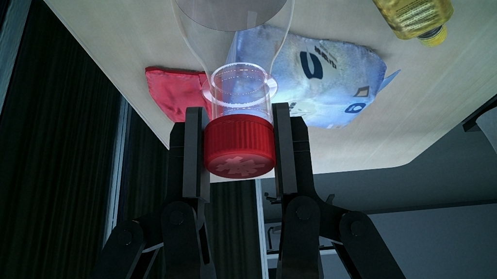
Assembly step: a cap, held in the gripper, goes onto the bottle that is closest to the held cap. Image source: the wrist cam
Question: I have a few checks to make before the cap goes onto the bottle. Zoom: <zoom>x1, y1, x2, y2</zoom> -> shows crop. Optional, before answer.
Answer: <zoom>160, 80, 290, 210</zoom>
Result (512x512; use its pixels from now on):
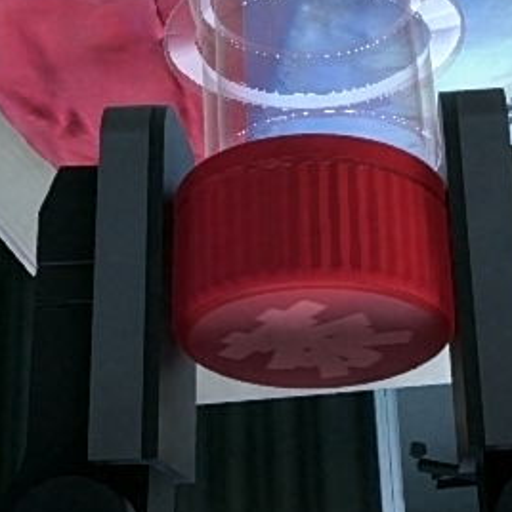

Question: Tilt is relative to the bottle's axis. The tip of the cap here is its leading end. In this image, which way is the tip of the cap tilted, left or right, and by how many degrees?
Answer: Right, 2 degrees

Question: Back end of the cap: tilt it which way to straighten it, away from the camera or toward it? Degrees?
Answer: Away from the camera, 5°

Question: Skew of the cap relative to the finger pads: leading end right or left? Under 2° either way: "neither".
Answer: neither

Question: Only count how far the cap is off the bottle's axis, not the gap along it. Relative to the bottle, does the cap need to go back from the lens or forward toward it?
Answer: Forward toward the lens, 4.3 mm.

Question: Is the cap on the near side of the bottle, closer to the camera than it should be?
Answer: No
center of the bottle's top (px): (324, 167)
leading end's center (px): (311, 205)
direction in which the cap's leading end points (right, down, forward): [-0.03, -0.88, 0.47]
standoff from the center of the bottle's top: 2.3 mm
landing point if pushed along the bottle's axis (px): (310, 185)
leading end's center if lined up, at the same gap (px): (326, 187)
